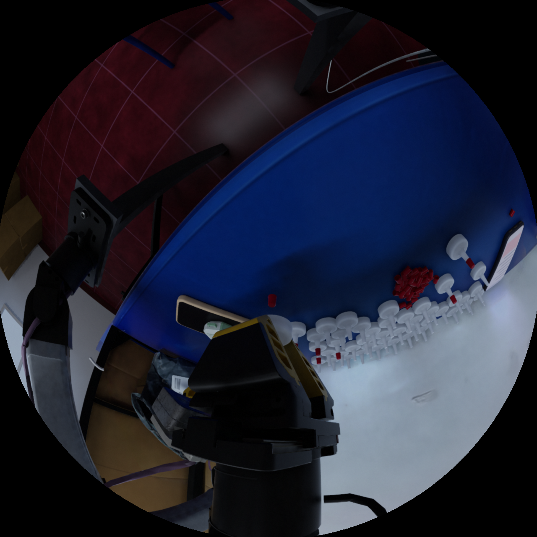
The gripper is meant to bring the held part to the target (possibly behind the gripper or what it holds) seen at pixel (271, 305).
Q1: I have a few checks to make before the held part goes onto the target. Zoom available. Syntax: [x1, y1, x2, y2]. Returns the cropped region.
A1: [230, 260, 330, 360]
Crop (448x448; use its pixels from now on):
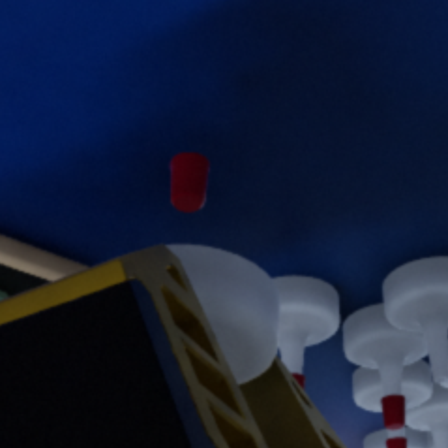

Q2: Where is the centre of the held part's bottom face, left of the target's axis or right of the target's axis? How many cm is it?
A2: Right, 0.19 cm

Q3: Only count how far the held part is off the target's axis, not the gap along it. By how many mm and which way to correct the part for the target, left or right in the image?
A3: 1.9 mm left

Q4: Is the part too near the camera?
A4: Yes

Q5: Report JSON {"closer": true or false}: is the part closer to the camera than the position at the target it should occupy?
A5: {"closer": true}

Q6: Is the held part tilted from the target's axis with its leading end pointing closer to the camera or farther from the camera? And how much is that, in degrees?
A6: Farther, 5°

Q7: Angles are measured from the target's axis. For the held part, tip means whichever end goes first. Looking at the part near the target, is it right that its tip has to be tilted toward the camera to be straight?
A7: Yes

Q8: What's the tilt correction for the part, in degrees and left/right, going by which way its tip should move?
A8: 3° left

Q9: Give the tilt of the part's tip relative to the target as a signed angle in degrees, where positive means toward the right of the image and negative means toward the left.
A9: +3°
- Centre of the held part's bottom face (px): (191, 297)
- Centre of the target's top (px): (187, 204)
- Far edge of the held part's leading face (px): (188, 343)
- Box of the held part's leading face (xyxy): [104, 243, 279, 343]
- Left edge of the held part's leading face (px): (104, 288)
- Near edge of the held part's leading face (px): (196, 244)
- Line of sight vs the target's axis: 55°
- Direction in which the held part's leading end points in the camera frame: [0.11, -0.61, 0.78]
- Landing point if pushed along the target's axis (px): (198, 187)
